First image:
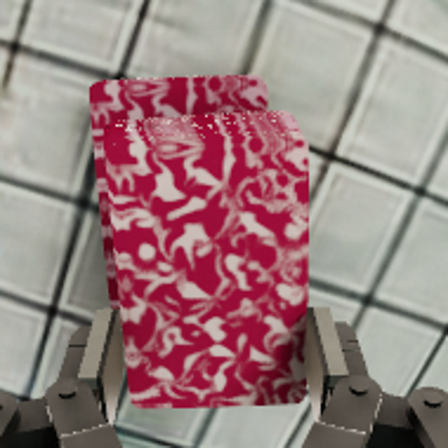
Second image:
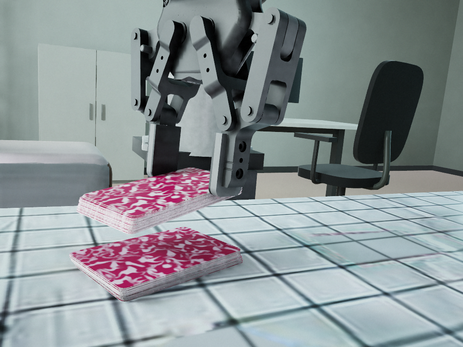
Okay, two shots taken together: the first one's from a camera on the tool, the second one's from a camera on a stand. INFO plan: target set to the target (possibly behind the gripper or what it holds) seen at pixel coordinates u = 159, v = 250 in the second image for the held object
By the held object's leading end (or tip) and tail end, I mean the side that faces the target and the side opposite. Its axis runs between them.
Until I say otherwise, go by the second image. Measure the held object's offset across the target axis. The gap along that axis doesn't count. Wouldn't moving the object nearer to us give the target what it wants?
Yes
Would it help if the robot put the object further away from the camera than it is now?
No
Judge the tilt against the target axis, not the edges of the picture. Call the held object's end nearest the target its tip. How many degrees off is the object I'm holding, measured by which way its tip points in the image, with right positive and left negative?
6°
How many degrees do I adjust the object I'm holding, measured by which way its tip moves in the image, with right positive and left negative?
-6°
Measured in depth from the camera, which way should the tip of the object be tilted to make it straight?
Toward the camera
